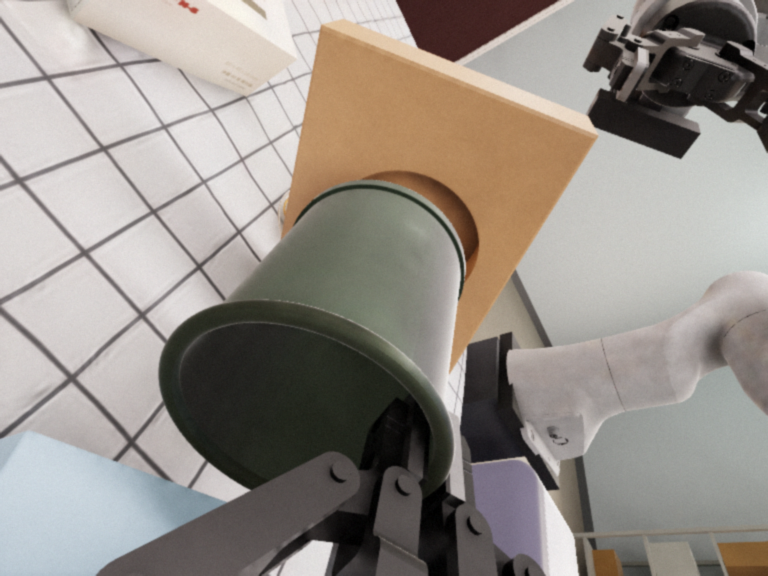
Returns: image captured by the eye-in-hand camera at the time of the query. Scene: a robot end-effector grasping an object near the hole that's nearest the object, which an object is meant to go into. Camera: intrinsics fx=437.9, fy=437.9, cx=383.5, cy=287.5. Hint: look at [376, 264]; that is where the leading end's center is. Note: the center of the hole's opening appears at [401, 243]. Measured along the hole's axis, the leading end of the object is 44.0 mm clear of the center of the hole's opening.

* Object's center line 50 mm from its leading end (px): [345, 331]
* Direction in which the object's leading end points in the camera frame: [0.22, -0.55, 0.81]
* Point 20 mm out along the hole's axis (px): [394, 262]
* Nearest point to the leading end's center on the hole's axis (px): [384, 287]
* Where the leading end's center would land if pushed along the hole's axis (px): [395, 223]
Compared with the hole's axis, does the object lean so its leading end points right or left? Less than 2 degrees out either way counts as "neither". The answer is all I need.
neither
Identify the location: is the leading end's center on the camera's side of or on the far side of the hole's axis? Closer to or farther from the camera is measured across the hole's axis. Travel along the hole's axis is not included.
Camera's side
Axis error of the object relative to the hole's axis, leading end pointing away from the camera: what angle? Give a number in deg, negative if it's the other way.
1
